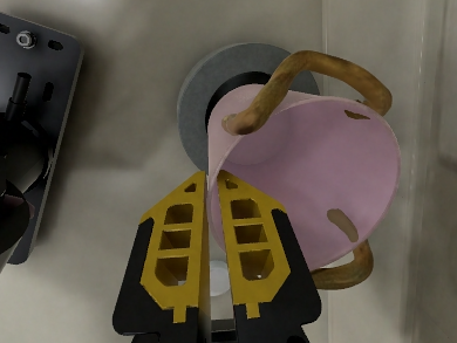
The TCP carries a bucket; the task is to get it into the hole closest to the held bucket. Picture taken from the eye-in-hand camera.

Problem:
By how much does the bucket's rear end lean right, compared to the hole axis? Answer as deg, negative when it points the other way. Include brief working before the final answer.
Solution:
Leading end at [250, 126]
50 mm back along its center line: [275, 156]
If it were straight, that would be at [273, 150]
The difference has a component of 2.2 px right
At about 1.53 px/mm, that's 2.2 / 1.53 = 1.4 mm
Its rear end leans asin(1.4 / 50) = 2° that way, so its leading end points left
=> 2

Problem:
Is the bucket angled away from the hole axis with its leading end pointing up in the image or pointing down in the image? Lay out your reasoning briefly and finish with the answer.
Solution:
Leading end at [250, 126]
50 mm back along its center line: [275, 156]
If it were straight, that would be at [273, 150]
The difference has a component of 6.1 px down in the image
At about 1.49 px/mm, that's 6.1 / 1.49 = 4.1 mm
Its rear end leans asin(4.1 / 50) = 5° that way, so its leading end points up in the image
=> up

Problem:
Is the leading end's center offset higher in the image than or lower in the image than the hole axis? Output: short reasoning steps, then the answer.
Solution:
Leading end at [250, 126], hole at [252, 119]
Gap along the axis ≈ 5.8 mm
Pushed straight in, it lands at [248, 124]
Its miss has a component of 5.0 px down in the image
Scale that way ≈ 1.18 px/mm
Offset = 5.0 / 1.18 = 4.2 mm
=> lower
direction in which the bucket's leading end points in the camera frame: [-0.17, -0.32, 0.93]
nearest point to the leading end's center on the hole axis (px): [254, 121]
